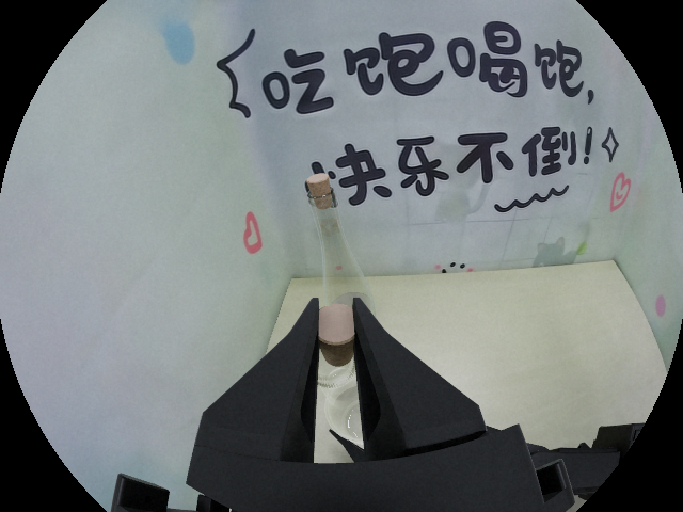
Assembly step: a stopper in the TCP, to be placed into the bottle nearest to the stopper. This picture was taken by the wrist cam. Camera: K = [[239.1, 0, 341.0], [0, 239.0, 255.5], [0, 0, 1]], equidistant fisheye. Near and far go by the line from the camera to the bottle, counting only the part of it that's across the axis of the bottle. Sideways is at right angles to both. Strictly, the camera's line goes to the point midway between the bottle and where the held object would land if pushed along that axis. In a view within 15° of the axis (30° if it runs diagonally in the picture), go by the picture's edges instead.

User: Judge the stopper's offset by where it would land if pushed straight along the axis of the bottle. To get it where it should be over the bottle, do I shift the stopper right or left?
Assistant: left
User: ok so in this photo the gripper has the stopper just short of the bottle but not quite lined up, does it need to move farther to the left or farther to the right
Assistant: farther to the left
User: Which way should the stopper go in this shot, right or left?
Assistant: It should go left.
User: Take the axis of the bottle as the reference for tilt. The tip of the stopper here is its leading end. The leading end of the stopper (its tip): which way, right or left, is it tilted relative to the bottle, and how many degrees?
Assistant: Left, 9°
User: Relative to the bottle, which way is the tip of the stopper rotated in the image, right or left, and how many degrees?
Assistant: Left, 9 degrees
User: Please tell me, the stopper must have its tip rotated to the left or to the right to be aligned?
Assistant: To the right.
